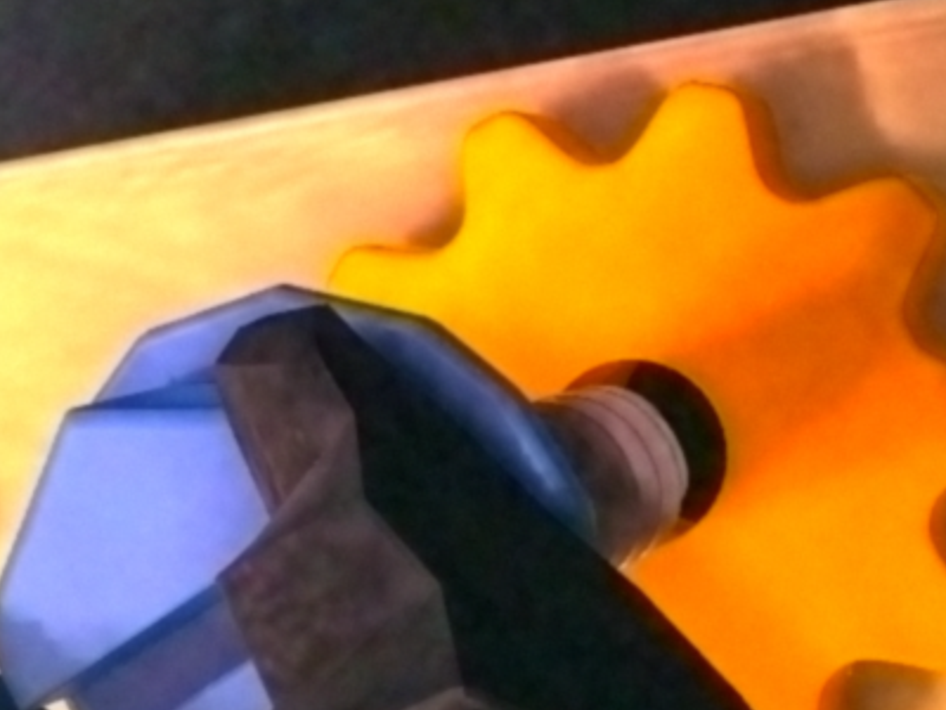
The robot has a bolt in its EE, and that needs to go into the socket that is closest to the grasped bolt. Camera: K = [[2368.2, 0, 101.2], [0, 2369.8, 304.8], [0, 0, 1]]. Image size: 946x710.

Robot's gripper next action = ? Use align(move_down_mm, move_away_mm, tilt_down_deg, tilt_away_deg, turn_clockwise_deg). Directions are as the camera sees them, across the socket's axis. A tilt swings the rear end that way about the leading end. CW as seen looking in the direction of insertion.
align(-0.2, -0.2, -3, -5, 0)
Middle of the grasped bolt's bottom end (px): (615, 459)
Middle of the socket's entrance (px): (632, 452)
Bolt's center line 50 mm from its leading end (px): (281, 596)
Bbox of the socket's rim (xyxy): [542, 360, 725, 545]
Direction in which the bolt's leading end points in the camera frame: [0.54, -0.09, 0.84]
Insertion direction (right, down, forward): [0.49, -0.03, 0.87]
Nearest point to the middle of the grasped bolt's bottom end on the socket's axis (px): (617, 456)
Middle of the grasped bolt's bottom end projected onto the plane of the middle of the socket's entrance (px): (630, 455)
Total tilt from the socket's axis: 5 deg
